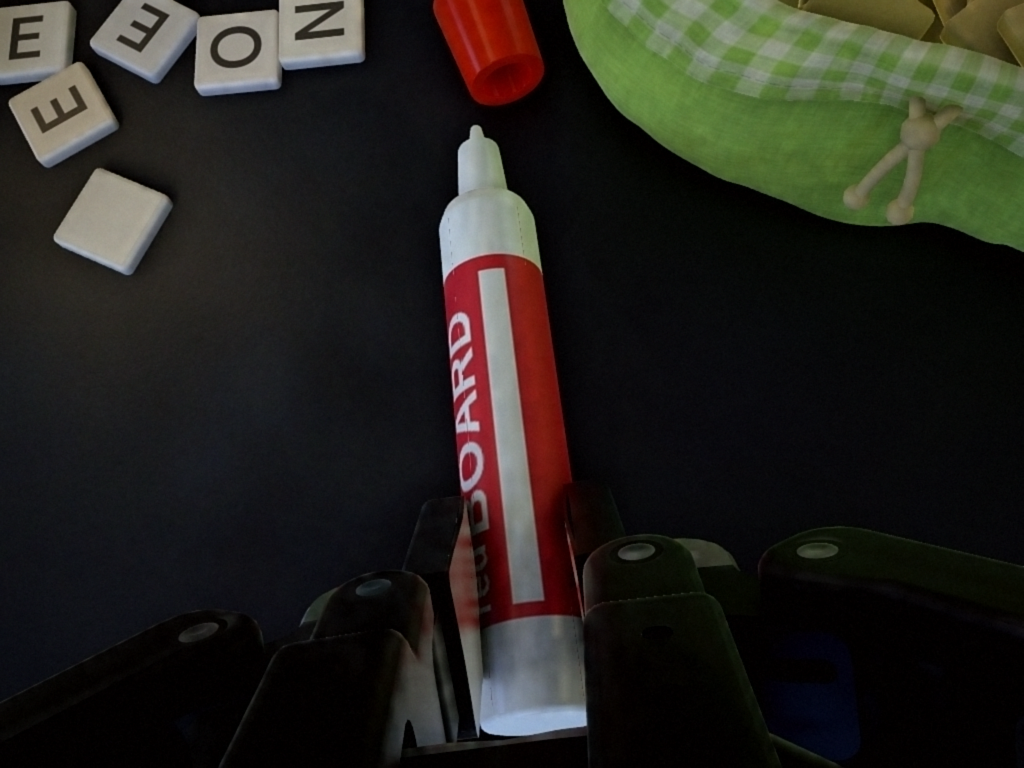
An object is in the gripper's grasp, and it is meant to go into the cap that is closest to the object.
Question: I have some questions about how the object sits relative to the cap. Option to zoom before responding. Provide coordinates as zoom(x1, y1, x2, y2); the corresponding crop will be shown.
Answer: zoom(370, 40, 630, 300)
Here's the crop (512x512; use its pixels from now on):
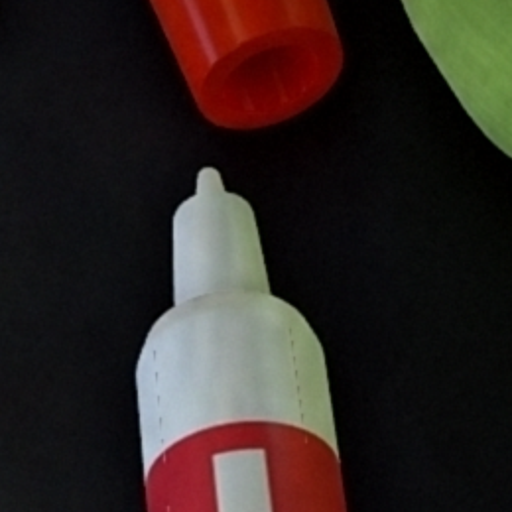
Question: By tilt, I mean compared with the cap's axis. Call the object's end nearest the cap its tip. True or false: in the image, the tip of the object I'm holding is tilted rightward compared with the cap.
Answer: True
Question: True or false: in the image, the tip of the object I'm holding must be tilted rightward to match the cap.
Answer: False
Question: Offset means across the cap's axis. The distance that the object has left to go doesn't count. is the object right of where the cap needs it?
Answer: no
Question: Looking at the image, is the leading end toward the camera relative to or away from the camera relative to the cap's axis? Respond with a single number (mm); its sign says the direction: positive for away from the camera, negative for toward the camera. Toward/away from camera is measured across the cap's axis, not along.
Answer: -3.7
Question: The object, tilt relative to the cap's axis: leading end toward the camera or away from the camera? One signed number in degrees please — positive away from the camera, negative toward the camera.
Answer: 13
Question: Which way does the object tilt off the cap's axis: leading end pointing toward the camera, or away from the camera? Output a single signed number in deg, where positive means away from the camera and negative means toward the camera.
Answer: 13
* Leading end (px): (208, 173)
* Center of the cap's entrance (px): (271, 80)
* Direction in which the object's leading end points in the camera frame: [-0.10, -0.87, 0.49]
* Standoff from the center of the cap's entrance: 9.7 mm
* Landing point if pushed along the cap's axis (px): (179, 95)
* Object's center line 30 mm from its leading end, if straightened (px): (302, 427)
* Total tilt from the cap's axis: 16°
